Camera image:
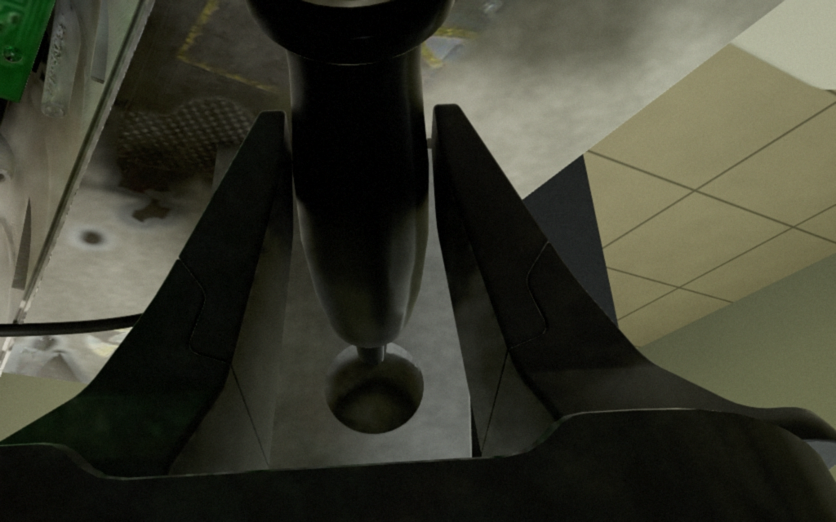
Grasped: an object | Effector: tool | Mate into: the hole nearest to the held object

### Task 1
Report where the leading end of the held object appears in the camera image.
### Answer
(371, 352)
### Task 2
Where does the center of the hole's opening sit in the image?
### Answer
(374, 385)
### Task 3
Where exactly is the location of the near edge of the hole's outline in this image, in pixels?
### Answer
(375, 434)
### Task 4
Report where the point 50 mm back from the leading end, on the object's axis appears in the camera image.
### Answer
(366, 258)
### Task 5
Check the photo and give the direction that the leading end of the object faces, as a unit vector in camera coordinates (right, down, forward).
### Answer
[-0.03, 0.47, 0.88]
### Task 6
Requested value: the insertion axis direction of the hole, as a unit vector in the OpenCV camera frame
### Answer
[-0.03, 0.47, 0.88]
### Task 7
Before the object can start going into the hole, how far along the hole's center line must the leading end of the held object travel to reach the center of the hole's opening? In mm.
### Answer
18.6 mm
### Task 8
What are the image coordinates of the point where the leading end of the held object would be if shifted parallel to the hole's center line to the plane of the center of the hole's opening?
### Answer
(372, 378)
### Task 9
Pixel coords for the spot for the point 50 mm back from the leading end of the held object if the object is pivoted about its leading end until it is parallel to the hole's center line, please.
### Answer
(368, 257)
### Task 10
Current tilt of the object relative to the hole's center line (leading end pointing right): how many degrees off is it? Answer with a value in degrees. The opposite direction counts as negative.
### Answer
0
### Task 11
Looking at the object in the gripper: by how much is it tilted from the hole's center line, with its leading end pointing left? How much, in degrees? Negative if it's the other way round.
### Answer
0
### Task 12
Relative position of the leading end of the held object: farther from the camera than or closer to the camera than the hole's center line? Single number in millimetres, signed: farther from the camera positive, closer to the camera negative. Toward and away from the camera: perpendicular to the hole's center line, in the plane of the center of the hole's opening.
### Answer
2.1
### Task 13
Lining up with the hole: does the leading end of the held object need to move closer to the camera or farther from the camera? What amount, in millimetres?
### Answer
closer, 2.1 mm
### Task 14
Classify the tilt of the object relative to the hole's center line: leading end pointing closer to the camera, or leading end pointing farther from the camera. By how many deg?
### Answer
0°
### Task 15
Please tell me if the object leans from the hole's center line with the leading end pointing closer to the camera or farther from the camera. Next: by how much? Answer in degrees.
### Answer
0°
